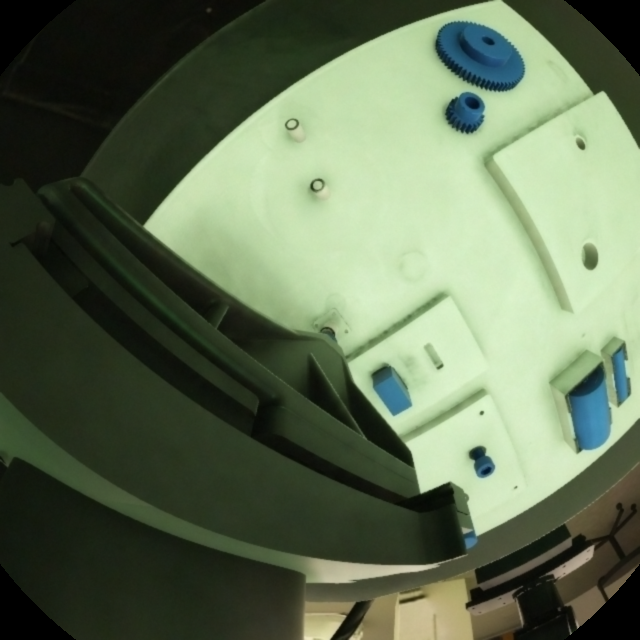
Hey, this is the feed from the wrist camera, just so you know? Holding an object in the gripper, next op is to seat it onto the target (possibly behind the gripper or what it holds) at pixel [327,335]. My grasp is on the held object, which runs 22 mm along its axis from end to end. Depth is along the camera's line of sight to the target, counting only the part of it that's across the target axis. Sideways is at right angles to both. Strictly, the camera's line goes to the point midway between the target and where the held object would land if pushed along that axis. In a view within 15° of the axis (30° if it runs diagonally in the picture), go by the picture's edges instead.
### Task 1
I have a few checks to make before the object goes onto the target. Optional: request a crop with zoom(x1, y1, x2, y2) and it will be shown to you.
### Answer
zoom(280, 290, 380, 390)
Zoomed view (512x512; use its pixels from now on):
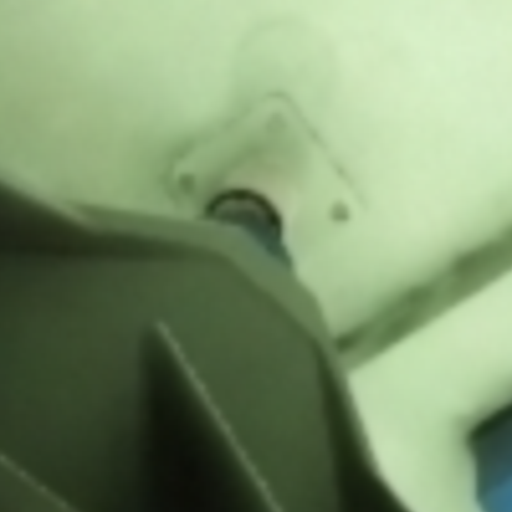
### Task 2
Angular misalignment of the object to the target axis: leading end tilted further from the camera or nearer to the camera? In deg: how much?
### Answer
Hard to tell from this view: probably between 10 deg nearer and 18 deg further. A closer look or another angle would help.
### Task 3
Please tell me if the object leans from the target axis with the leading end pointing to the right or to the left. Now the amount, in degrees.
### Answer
Can't tell exactly from this view: probably between 6 deg left and 23 deg right. A closer look or another angle would help.
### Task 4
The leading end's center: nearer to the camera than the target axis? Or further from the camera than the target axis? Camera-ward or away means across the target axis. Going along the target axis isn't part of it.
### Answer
Further
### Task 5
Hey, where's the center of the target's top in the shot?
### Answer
(241, 231)
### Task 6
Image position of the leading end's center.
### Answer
(227, 277)
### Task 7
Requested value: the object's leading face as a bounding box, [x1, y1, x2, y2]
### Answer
[158, 210, 298, 343]
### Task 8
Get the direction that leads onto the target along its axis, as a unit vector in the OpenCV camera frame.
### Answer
[0.18, -0.20, 0.96]
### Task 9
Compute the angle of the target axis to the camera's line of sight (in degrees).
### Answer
17
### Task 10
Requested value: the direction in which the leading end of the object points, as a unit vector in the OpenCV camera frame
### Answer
[0.24, -0.28, 0.93]
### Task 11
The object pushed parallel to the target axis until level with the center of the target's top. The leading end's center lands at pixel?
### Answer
(231, 270)
